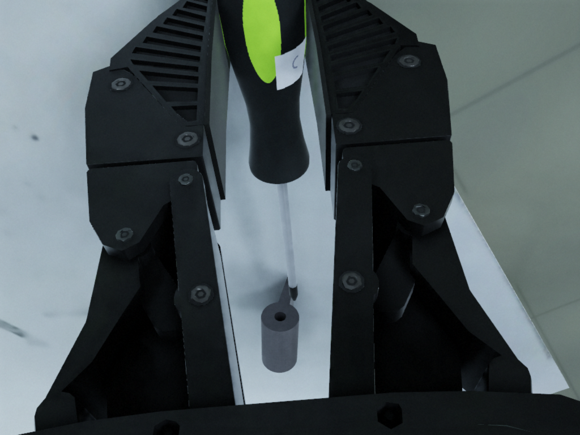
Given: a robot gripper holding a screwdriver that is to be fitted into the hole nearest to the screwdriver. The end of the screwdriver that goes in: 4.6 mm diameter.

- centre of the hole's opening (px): (280, 316)
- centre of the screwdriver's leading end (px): (294, 299)
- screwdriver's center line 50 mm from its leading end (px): (288, 242)
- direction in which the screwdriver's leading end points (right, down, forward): [0.06, 0.65, 0.75]
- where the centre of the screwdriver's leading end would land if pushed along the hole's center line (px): (293, 319)
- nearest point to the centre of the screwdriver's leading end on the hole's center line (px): (280, 296)
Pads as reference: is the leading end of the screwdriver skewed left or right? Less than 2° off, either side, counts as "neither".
neither
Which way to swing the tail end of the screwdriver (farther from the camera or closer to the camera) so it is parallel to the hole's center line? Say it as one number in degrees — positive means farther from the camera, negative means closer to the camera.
+9
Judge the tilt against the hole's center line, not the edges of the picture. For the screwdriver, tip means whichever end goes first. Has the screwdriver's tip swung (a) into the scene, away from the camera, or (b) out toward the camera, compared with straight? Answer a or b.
a
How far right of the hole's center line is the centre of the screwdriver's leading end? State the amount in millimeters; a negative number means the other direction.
+8
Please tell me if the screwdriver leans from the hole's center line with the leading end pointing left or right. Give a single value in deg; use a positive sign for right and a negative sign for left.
+5
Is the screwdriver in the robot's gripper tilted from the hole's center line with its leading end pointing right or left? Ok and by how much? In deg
right, 5°
